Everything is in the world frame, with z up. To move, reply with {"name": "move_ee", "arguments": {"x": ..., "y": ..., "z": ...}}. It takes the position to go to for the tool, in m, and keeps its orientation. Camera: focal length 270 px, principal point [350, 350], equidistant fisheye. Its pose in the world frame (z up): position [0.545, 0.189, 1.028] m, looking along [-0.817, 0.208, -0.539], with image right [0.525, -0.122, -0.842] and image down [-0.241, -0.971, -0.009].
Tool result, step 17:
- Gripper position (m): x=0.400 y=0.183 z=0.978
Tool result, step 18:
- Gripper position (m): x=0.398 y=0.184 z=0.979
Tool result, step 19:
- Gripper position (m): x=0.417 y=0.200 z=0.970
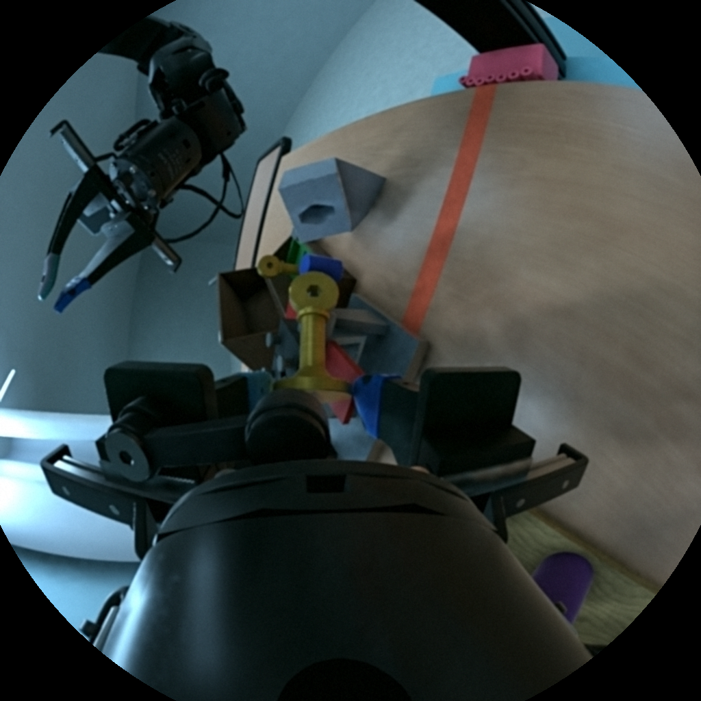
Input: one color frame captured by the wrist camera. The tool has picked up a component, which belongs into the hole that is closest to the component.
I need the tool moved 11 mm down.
{"name": "move_ee", "arguments": {"x": 0.417, "y": 0.200, "z": 0.959}}

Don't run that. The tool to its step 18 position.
{"name": "move_ee", "arguments": {"x": 0.398, "y": 0.184, "z": 0.979}}

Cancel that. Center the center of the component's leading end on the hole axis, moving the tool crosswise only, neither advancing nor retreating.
{"name": "move_ee", "arguments": {"x": 0.417, "y": 0.200, "z": 0.970}}
